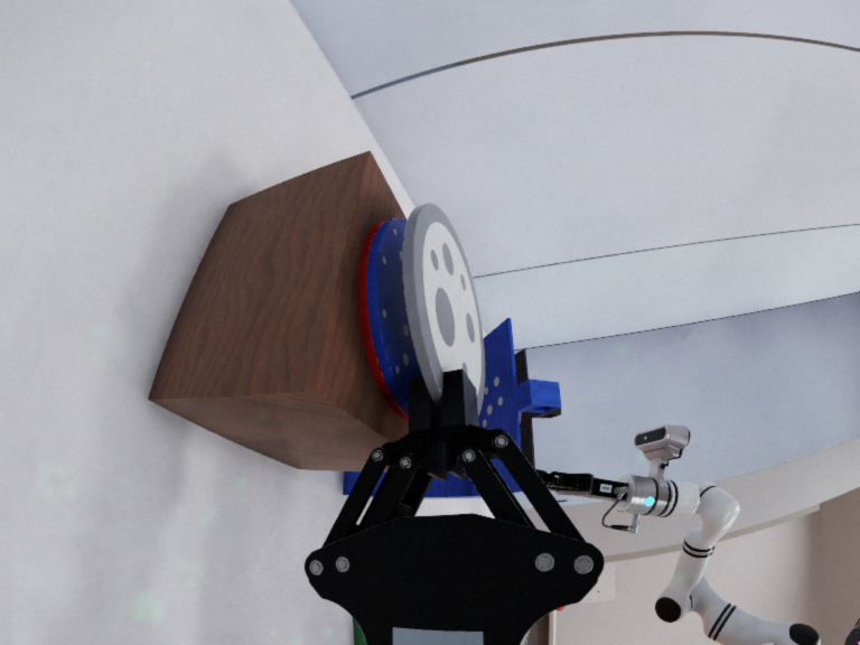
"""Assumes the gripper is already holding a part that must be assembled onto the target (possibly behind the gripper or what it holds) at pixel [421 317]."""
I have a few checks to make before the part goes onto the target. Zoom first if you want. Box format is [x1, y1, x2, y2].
[180, 120, 600, 540]
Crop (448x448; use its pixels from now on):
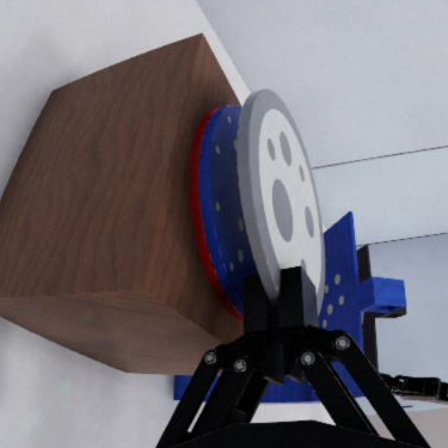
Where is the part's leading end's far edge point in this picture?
(311, 203)
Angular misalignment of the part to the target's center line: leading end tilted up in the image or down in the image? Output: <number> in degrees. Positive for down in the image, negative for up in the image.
1
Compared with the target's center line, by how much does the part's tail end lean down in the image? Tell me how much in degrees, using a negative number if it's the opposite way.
-1
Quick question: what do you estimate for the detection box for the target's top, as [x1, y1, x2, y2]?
[209, 105, 288, 321]
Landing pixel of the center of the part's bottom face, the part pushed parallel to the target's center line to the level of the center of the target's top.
(248, 213)
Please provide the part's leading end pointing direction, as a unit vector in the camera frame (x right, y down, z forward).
[-0.93, 0.17, 0.32]
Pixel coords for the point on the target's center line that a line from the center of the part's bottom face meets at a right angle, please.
(292, 205)
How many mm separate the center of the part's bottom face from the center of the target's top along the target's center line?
15.5 mm
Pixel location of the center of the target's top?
(257, 211)
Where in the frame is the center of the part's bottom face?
(286, 207)
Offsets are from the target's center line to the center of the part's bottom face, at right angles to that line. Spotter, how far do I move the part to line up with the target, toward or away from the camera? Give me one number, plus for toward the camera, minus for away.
-11.3 mm
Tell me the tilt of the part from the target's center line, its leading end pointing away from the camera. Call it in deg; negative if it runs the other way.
1
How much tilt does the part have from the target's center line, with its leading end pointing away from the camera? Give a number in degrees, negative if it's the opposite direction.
1
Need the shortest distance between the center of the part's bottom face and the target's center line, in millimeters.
11.3 mm
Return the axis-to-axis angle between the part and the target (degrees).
2°
